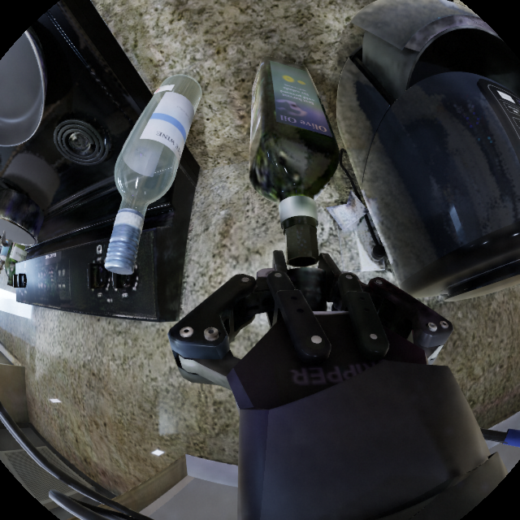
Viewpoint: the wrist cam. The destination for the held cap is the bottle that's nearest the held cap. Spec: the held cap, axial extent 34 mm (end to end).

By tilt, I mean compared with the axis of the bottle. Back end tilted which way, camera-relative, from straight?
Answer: Away from the camera.
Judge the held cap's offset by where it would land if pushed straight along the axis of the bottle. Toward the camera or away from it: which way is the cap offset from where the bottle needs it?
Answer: Toward
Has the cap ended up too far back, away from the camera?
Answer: No
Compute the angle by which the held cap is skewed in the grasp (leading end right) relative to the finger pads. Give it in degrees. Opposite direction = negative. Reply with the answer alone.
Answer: 0
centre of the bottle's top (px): (302, 262)
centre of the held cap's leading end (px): (304, 273)
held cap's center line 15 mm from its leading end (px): (304, 294)
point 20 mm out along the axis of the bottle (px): (304, 287)
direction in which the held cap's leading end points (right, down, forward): [0.02, -0.95, 0.30]
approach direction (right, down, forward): [0.00, -0.94, 0.35]
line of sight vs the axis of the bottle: 71°
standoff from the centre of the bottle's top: 11.1 mm
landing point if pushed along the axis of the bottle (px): (303, 258)
